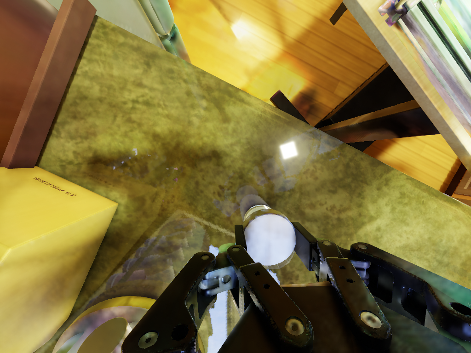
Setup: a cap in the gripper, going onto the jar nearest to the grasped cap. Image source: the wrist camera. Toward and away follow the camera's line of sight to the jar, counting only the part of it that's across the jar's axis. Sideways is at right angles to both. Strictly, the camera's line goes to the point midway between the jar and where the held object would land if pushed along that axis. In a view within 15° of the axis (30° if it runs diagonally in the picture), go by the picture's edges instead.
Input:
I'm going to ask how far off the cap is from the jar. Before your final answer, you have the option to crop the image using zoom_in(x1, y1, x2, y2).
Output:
zoom_in(180, 180, 300, 300)
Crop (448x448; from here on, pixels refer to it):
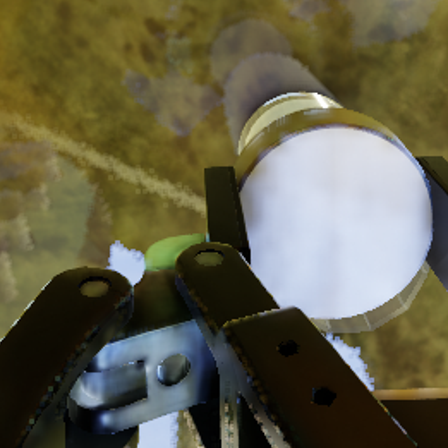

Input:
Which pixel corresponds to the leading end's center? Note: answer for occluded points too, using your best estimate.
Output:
[322, 199]

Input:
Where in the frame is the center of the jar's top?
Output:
[349, 257]

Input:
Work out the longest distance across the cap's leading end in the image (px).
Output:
196

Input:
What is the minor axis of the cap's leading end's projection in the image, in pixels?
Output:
182

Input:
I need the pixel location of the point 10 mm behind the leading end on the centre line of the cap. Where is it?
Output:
[331, 218]

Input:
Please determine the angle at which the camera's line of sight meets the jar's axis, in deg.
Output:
29.7

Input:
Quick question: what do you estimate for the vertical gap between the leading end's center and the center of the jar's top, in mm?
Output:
3

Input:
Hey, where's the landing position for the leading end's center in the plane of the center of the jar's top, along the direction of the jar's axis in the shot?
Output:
[319, 195]

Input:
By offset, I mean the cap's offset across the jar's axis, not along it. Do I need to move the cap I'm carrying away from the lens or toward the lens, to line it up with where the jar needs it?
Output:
I need to move it away from the lens.

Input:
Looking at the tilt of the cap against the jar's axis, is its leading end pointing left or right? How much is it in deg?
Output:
0.4° right
